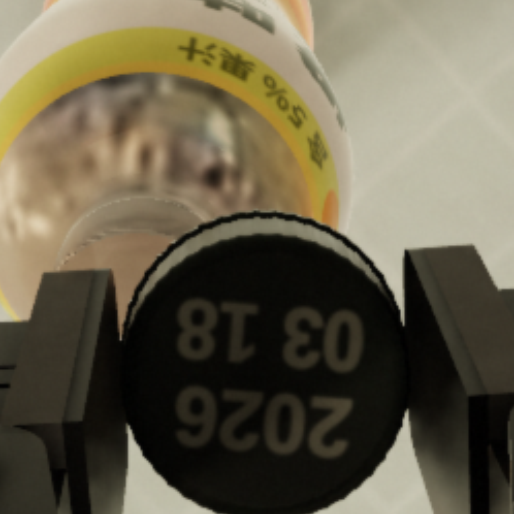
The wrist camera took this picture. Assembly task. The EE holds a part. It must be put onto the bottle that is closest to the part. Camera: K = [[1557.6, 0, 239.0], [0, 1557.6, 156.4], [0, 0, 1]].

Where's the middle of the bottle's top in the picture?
(138, 321)
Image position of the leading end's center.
(262, 350)
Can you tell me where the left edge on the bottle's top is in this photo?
(43, 318)
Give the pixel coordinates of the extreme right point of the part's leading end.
(404, 355)
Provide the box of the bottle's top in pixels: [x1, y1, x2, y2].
[44, 233, 231, 406]
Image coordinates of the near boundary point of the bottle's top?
(140, 232)
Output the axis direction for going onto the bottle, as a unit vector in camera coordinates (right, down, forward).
[-0.01, -0.28, 0.96]
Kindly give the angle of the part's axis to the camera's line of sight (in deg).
9.9°
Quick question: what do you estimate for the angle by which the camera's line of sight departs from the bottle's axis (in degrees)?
22.3°
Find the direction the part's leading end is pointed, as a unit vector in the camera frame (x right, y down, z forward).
[-0.01, -0.05, 1.00]
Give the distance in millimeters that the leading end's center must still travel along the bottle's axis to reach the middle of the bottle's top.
38.5 mm
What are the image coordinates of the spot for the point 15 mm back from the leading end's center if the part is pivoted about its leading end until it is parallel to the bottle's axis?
(267, 410)
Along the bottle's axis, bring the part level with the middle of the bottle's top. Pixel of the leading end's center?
(254, 233)
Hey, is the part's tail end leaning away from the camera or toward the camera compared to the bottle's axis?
Toward
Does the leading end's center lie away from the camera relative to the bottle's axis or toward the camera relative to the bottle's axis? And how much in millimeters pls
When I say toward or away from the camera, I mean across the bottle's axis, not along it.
Toward, 12.9 mm
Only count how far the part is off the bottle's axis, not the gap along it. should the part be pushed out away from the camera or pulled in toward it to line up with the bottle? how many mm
pushed out away from the camera, 12.9 mm
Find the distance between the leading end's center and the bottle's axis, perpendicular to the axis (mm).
19.8 mm
